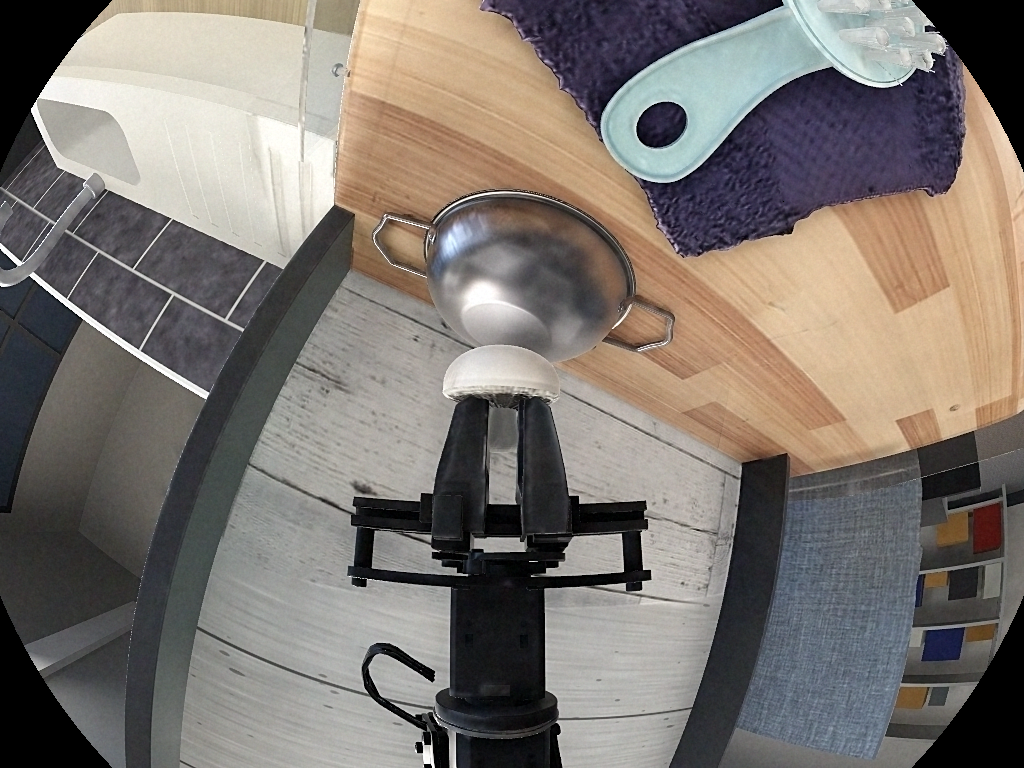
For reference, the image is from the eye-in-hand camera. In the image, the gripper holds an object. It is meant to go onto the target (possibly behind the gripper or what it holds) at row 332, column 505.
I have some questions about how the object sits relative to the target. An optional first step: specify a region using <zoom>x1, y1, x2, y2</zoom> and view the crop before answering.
<zoom>390, 230, 670, 510</zoom>
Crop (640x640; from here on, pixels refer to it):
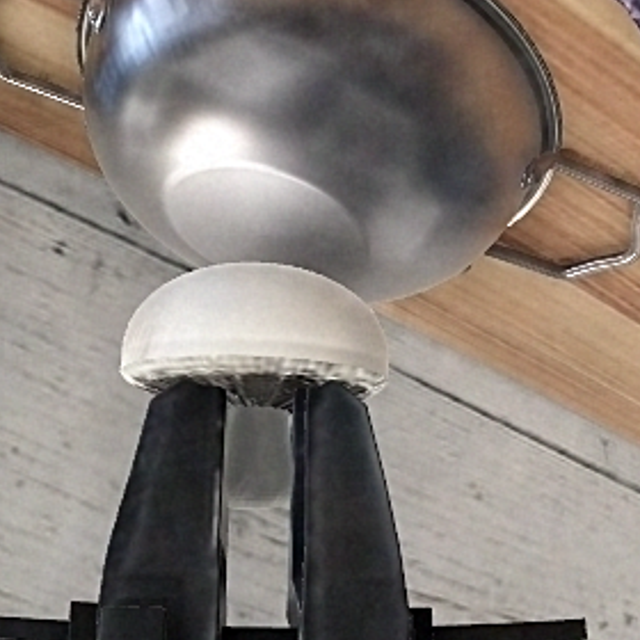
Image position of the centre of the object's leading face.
(261, 275)
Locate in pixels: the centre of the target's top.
(264, 235)
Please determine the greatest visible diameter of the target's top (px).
245 px
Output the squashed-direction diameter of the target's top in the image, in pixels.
129 px
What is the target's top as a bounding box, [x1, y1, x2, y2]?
[148, 155, 385, 301]
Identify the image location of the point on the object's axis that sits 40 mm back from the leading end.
(247, 509)
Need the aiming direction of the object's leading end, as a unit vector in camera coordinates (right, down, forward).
[0.05, -0.98, 0.19]
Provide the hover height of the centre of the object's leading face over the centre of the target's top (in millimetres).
8.2 mm
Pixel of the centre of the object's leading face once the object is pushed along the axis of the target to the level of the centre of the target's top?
(274, 237)
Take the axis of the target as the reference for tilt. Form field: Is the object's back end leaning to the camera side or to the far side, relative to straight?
The back end leans 12° to the far side.
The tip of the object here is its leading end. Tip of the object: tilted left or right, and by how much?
Left by 15°
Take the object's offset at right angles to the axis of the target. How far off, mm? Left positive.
-1.8 mm
